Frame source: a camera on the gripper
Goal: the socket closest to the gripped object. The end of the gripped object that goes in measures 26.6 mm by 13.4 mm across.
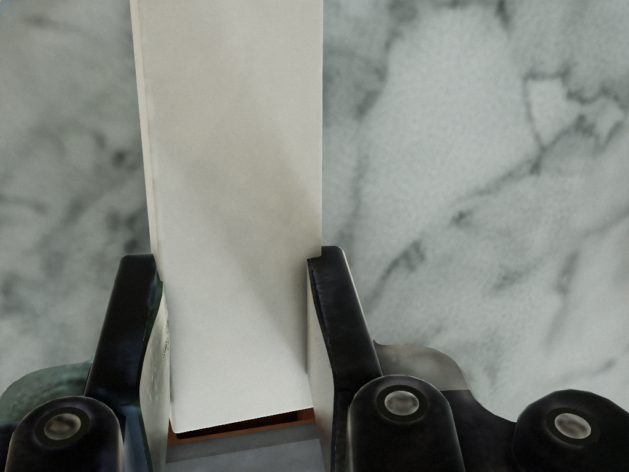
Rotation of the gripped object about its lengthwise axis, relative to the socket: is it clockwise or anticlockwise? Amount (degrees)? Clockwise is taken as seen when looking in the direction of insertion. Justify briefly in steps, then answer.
Across its leading end, its midline runs from [167, 414] to [310, 388]
Matched to the socket, that would run from [167, 412] to [311, 389]
So it's rolled about 3° anticlockwise
=> anticlockwise, 3°

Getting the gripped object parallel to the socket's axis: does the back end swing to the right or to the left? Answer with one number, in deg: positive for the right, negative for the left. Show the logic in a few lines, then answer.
Leading end at [241, 400]
50 mm back along its center line: [230, 131]
If it were straight, that would be at [233, 130]
The difference has a component of 3.7 px to the left
At about 6.34 px/mm, that's 3.7 / 6.34 = 0.6 mm
Its back end leans asin(0.6 / 50) = 1° that way, so its leading end points to the right
=> 1

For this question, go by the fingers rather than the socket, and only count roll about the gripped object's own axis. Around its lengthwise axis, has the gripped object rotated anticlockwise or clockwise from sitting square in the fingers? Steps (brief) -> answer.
Across its leading end, its midline runs from [167, 414] to [310, 388]
Square in the fingers, that would run from [167, 405] to [313, 396]
So it's rolled about 12° anticlockwise
=> anticlockwise

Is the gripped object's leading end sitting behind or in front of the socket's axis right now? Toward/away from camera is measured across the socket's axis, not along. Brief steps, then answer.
Leading end at [241, 400], socket at [241, 409]
Gap along the axis ≈ 10.1 mm
Pushed straight in, it lands at [242, 447]
Its miss has a component of 37.9 px toward the viewer
Scale that way ≈ 3.01 px/mm
Offset = 37.9 / 3.01 = 12.6 mm
=> in front

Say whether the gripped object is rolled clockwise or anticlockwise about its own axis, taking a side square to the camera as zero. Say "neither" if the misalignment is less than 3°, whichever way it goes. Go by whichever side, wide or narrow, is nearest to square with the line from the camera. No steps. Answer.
anticlockwise
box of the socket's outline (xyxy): [170, 382, 314, 439]
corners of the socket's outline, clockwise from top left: [170, 400], [297, 382], [314, 418], [177, 439]
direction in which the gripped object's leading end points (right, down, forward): [0.00, 0.93, 0.36]
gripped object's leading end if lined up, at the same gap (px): [239, 365]
